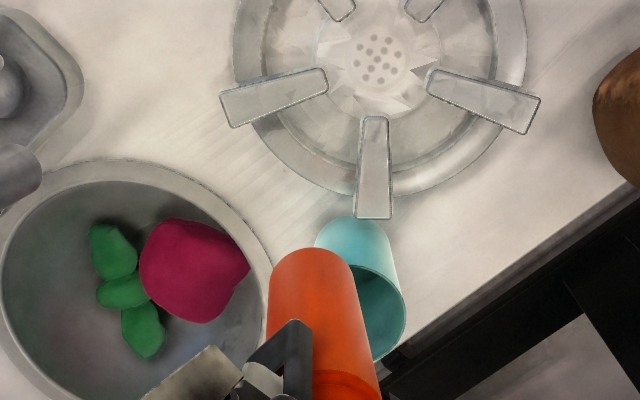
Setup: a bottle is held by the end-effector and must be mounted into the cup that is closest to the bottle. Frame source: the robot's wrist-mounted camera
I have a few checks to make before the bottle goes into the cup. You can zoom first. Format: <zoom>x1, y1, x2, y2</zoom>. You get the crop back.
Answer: <zoom>110, 70, 430, 390</zoom>
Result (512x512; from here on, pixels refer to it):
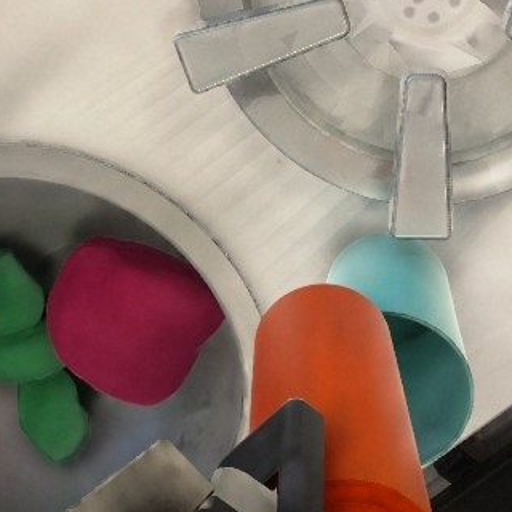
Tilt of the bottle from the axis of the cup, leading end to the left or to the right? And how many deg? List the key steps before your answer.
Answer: Leading end at (322, 343)
50 mm back along its center line: (332, 458)
If it were straight, that would be at (302, 458)
The difference has a component of 29.4 px to the right
At about 4.98 px/mm, that's 29.4 / 4.98 = 5.9 mm
Its tail end leans asin(5.9 / 50) = 7° that way, so its leading end points to the left
Answer: Left, 7 deg
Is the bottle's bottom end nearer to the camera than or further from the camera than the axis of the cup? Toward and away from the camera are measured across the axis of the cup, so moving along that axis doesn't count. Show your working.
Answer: Leading end at (322, 343), cup at (382, 394)
Gap along the axis ≈ 6.0 mm
Pushed straight in, it lands at (324, 333)
Its miss has a component of 55.1 px nearer to the camera
Scale that way ≈ 3.48 px/mm
Offset = 55.1 / 3.48 = 15.8 mm
Answer: Nearer
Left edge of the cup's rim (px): (295, 385)
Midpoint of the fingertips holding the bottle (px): (343, 494)
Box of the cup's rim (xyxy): [296, 316, 469, 468]
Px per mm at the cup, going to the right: 3.9
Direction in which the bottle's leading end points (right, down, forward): [-0.05, -0.33, 0.94]
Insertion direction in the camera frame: [0.07, -0.33, 0.94]
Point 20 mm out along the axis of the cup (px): (380, 437)
